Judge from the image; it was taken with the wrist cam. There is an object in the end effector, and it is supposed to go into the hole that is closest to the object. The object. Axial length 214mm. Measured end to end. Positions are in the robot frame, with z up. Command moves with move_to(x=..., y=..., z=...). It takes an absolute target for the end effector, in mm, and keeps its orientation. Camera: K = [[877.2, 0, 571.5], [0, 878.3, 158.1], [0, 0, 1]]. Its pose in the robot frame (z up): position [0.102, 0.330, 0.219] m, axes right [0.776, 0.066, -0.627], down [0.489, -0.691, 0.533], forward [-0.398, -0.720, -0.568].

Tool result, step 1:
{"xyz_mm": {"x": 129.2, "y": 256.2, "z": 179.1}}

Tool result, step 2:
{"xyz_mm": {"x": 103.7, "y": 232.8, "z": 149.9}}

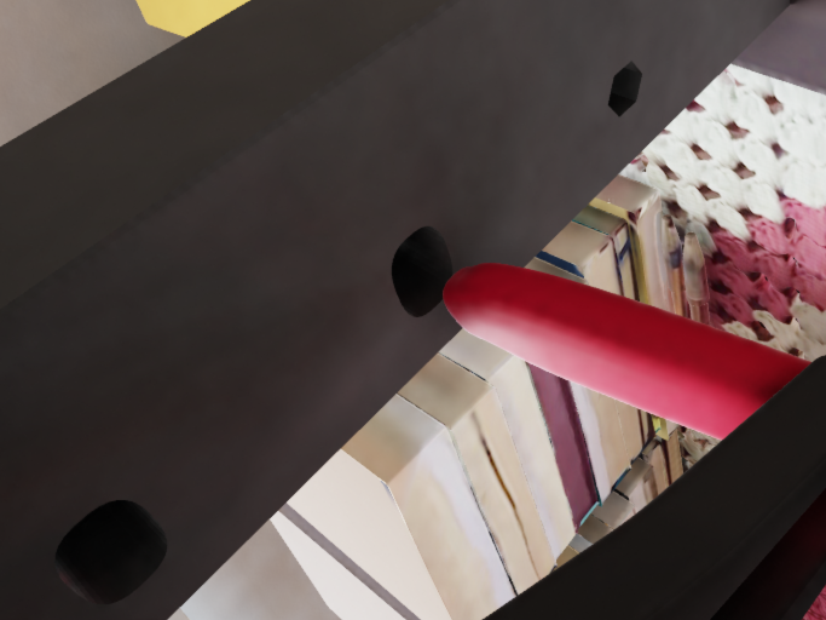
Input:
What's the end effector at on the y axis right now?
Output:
232.8
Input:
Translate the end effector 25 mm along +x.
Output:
move_to(x=128.7, y=232.8, z=149.9)
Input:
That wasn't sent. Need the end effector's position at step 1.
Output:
{"x": 129.2, "y": 256.2, "z": 179.1}
